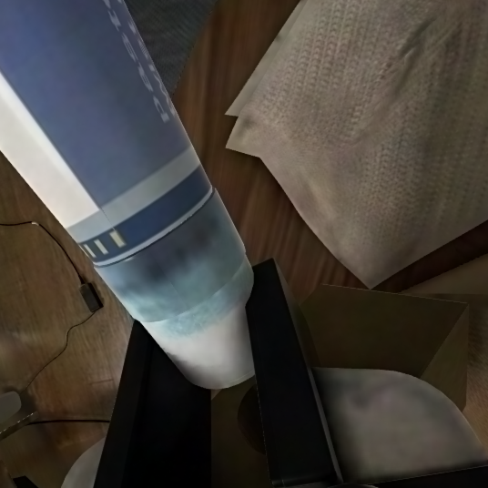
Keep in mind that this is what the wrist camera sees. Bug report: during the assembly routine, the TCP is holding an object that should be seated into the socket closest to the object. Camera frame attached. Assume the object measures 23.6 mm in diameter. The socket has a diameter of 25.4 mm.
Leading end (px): [231, 348]
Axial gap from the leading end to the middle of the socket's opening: 25.2 mm

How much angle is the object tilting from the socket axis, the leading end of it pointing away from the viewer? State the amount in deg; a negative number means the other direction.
0
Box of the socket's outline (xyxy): [237, 370, 332, 456]
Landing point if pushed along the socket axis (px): [270, 413]

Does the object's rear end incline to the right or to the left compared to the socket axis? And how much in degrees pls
Left, 1 degree

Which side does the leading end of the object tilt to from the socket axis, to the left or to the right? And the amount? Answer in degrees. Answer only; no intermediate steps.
Right, 1 degree
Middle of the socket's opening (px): [281, 408]

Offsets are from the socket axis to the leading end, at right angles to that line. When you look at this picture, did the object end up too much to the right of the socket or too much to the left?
left

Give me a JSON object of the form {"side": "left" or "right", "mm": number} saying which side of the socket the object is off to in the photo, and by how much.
{"side": "left", "mm": 3.2}
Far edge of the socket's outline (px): [262, 378]
